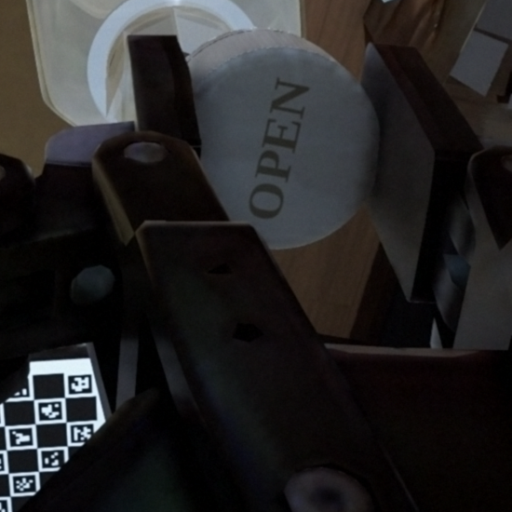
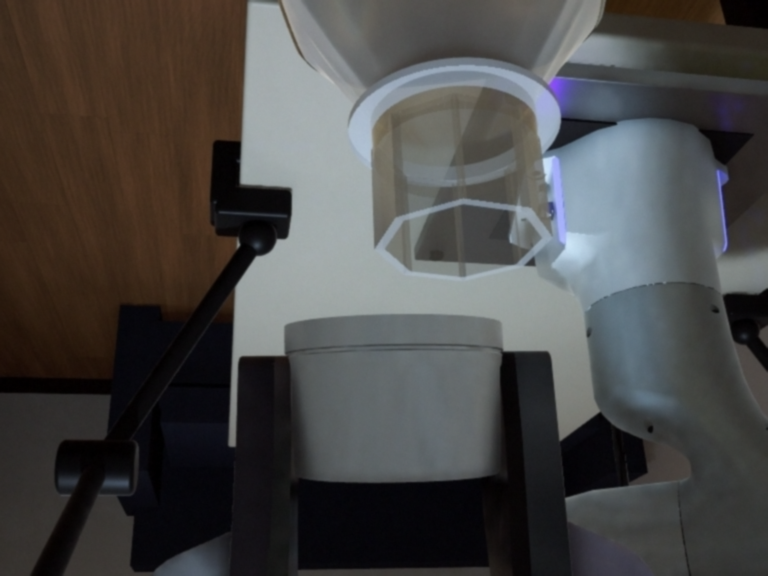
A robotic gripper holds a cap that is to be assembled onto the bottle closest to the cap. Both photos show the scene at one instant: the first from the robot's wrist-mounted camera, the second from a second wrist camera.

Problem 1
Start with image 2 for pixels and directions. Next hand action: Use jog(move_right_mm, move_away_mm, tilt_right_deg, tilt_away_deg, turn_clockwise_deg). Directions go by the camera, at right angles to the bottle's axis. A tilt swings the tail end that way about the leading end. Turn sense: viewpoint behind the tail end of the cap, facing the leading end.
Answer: jog(10.8, -2.5, 2, -16, 0)

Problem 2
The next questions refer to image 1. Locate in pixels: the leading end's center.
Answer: [255, 124]

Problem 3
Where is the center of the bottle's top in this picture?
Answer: [183, 113]

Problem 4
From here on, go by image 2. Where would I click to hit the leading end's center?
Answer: [392, 324]

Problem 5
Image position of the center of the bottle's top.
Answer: [462, 243]

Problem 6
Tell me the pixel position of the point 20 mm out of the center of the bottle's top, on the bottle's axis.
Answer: [473, 373]

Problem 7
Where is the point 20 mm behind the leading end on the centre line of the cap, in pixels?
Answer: [396, 466]

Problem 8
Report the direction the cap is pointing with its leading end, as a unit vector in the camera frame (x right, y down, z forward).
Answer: [-0.02, -0.99, 0.15]

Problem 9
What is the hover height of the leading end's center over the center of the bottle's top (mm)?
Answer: 11 mm

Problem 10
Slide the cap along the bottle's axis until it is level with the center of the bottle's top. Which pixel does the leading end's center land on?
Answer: [390, 256]

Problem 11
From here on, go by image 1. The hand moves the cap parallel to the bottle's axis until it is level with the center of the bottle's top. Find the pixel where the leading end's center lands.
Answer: [246, 96]
